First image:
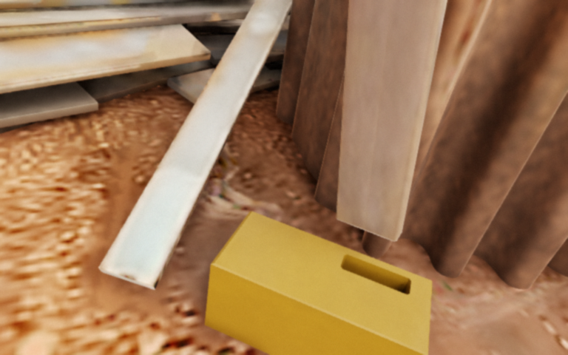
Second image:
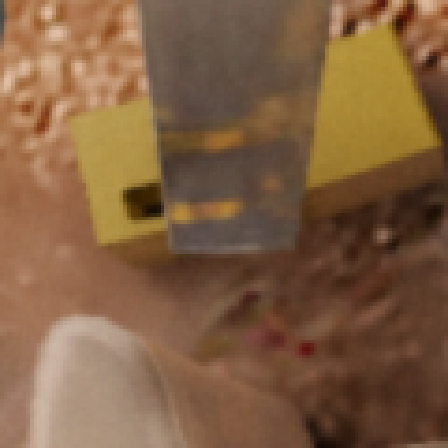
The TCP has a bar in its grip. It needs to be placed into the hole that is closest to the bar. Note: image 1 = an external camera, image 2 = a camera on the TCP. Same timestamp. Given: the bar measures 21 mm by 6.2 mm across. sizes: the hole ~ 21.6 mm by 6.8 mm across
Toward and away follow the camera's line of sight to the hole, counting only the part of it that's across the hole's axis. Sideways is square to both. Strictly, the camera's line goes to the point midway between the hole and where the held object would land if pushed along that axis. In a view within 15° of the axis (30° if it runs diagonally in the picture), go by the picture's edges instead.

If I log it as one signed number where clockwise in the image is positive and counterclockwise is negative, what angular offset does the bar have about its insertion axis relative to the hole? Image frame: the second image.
13°

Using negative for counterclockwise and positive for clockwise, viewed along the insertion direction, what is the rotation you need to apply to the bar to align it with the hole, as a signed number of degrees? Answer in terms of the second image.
-13°

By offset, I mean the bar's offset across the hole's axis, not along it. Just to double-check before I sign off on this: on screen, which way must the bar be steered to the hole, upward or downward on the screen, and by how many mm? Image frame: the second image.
Upward, 10.4 mm

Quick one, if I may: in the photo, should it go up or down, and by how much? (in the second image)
Up, 10.4 mm

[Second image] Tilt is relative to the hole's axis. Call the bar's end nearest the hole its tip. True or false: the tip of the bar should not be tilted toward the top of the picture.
False

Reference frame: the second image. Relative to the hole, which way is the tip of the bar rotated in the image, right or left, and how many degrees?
Left, 9 degrees

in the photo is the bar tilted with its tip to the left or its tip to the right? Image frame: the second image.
left

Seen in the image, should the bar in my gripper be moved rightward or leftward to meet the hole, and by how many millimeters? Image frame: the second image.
Leftward, 9.9 mm

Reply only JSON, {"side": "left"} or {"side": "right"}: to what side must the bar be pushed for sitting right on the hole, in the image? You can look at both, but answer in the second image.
{"side": "left"}
